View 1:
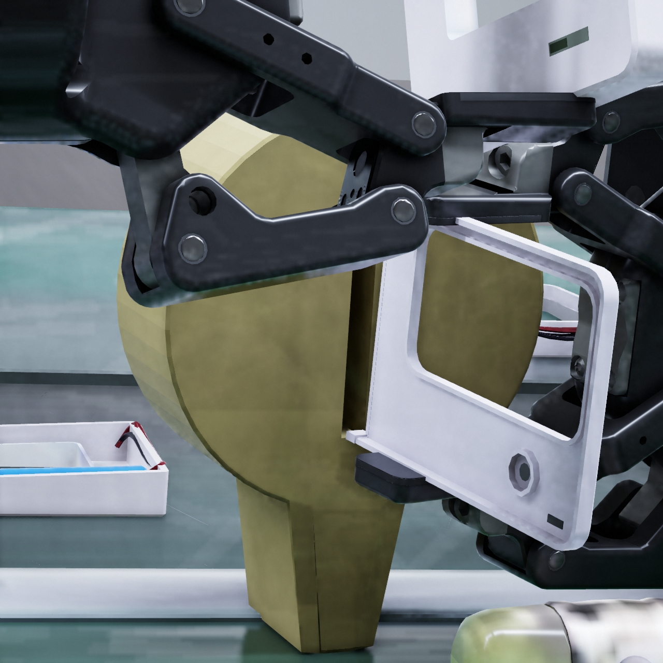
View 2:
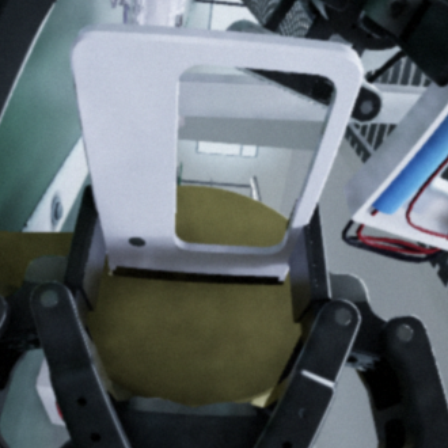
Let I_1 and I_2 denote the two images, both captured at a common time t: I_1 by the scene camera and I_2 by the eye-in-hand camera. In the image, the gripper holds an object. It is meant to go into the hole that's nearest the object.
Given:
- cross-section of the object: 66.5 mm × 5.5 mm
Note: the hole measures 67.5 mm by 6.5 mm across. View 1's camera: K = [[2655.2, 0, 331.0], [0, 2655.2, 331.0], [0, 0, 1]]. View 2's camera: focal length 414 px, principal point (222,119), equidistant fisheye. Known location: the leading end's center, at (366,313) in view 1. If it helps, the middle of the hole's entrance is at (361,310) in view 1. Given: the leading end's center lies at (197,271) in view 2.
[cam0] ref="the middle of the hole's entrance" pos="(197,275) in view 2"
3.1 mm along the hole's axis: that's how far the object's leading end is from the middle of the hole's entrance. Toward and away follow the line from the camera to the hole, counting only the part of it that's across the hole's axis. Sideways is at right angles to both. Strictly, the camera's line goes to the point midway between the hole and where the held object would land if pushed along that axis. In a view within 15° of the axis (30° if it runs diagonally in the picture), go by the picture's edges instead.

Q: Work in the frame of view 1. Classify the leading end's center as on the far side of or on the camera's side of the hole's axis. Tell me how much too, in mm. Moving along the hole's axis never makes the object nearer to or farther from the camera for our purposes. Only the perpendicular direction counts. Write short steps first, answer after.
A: View 1: leading end at (366,313), hole at (361,310)
View 2: leading end at (197,271), hole at (197,275)
Let g be the gap along the axis, d the offset away from view 1's camera, and s the offset downward in view 1
s ≈ 0.0 mm
In view 1 it looks 1.7 mm out along the axis: 0.47 g + 0.88 d = 1.7
In view 2 it looks 1.6 mm out along the axis: 0.59 g - 0.76 d + 0.29 s = 1.6
Solving: g = 3.1 mm, d = 0.3 mm
=> 0.3 mm to the far side

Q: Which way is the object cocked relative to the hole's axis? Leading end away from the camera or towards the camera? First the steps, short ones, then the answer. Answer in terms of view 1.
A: If it were straight, the object would be seen about 28° from end-on
It's seen about 35° from end-on
Its tail end leans 35 - 28 = 7° away from the camera, so its leading end points towards the camera
=> Towards

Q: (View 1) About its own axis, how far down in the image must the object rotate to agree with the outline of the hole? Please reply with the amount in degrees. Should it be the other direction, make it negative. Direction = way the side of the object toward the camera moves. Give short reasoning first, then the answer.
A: Across its leading end, its midline runs from (353,438) to (380,186)
Matched to the hole, that would run from (356,438) to (377,186)
So it's rolled about 1° up in the image
=> 1
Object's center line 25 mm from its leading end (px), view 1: (419,337)
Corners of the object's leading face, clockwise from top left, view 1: (371,186), (388,186), (362,437), (345,438)
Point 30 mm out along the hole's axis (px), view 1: (411,336)
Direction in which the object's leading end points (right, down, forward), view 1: [-0.52, -0.24, 0.82]
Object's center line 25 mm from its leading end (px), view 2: (200,235)
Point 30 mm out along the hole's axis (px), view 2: (203,224)
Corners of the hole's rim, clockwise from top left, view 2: (111,262), (281,272), (283,285), (108,275)
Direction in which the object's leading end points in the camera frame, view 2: [-0.09, 0.77, 0.64]
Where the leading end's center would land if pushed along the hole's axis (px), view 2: (196,276)
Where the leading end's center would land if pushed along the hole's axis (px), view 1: (361,311)

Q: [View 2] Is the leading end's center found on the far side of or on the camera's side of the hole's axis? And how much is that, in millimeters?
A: 0.2 mm to the camera's side

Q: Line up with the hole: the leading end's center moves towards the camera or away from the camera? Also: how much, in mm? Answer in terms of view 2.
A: 0.2 mm away

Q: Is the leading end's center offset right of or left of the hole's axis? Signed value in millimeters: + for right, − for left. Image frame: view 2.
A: -0.1
